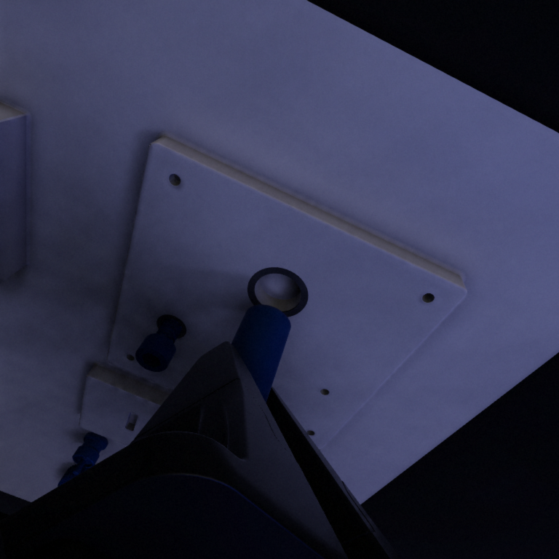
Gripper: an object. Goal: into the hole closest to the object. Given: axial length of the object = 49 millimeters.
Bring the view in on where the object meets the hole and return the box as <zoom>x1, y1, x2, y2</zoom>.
<zoom>210, 240, 380, 410</zoom>
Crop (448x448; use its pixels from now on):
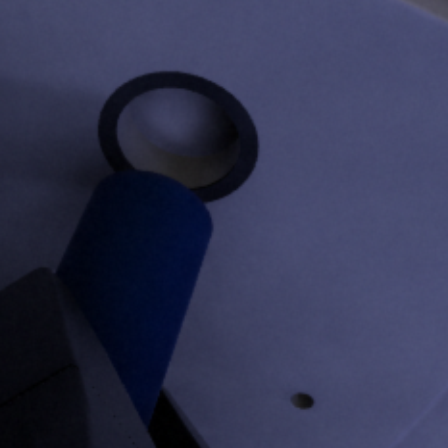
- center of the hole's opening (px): [177, 141]
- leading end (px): [152, 213]
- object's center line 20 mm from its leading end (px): [102, 339]
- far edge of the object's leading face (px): [141, 250]
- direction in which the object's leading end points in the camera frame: [0.26, -0.64, 0.72]
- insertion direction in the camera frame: [0.17, -0.55, 0.82]
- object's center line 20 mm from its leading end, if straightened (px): [117, 327]
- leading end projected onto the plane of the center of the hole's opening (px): [169, 158]
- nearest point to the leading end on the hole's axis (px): [160, 195]
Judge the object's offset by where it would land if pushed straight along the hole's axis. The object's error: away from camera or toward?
Away from the camera.
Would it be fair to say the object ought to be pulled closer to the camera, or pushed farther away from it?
pulled
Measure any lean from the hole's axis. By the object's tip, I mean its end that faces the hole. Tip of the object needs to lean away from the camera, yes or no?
Yes
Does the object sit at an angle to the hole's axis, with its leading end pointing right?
yes
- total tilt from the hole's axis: 9°
